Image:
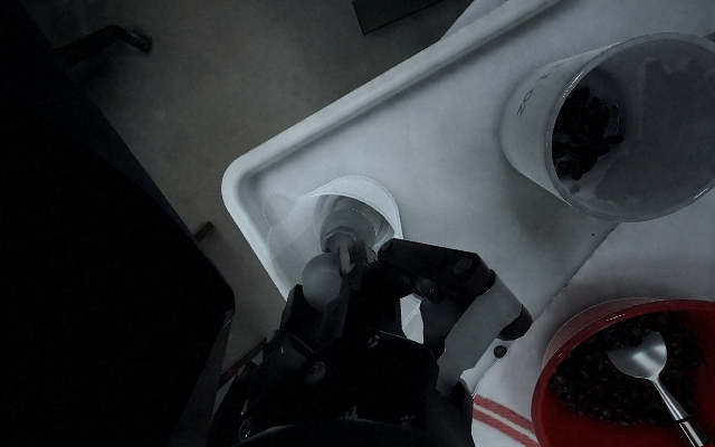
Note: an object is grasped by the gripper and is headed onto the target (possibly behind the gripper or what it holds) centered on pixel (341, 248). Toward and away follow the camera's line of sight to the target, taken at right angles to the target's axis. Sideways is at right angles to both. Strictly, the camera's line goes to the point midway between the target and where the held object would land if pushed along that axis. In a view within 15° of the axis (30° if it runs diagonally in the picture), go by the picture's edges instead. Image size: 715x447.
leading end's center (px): [330, 279]
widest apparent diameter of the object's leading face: 58 px
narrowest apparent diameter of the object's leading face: 52 px
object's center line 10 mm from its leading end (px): [330, 288]
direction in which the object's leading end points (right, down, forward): [-0.06, -0.31, 0.95]
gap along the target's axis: 33.2 mm
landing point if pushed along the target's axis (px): [342, 255]

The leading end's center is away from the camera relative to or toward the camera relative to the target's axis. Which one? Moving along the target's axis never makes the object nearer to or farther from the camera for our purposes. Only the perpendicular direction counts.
away

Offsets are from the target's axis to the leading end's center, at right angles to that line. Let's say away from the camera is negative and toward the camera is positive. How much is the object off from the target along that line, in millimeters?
-3.8 mm

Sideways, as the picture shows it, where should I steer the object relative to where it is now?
Further left

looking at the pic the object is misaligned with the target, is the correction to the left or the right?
to the left

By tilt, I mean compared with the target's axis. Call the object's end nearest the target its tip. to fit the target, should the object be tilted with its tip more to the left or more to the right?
right
